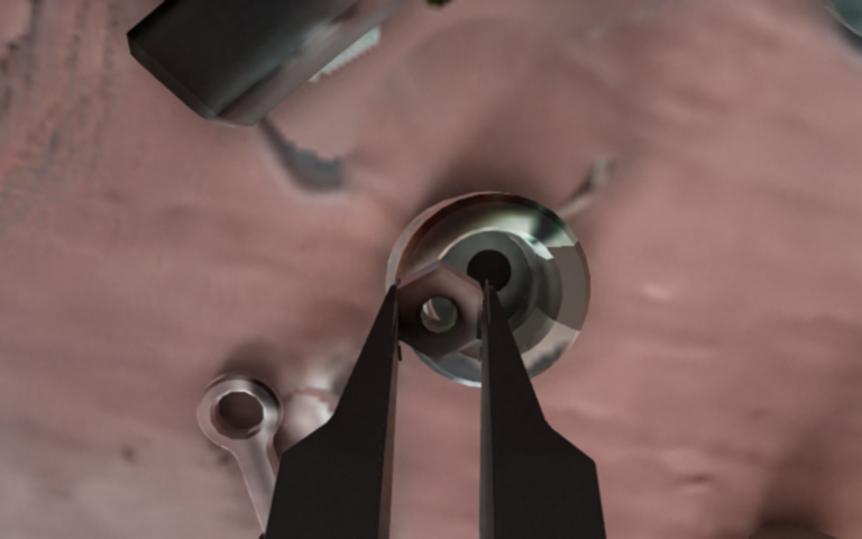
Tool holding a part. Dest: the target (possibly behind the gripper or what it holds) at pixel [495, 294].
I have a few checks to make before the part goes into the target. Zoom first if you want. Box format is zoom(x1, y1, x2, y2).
zoom(260, 89, 710, 539)
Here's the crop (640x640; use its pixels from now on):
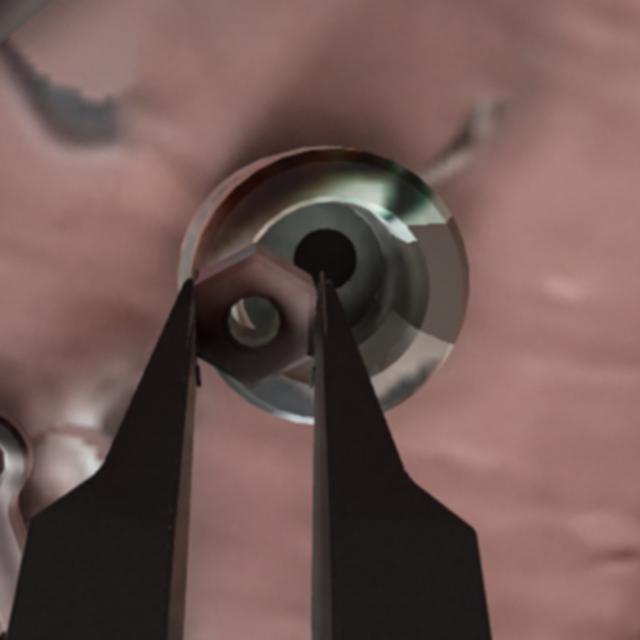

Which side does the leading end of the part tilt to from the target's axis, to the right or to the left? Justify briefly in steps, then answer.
Leading end at [254, 304]
10 mm back along its center line: [254, 323]
If it were straight, that would be at [261, 324]
The difference has a component of 7.2 px to the left
At about 8.83 px/mm, that's 7.2 / 8.83 = 0.8 mm
Its back end leans asin(0.8 / 10) = 5° that way, so its leading end points to the right
Answer: right

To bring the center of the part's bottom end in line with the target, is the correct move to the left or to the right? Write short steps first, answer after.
Leading end at [254, 304], target at [333, 293]
Gap along the axis ≈ 5.4 mm
Pushed straight in, it lands at [250, 294]
Its miss has a component of 82.9 px to the left
Scale that way ≈ 7.53 px/mm
Offset = 82.9 / 7.53 = 11.0 mm
Answer: right
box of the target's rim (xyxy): [238, 197, 427, 384]
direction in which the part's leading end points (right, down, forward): [0.02, -0.16, 0.99]
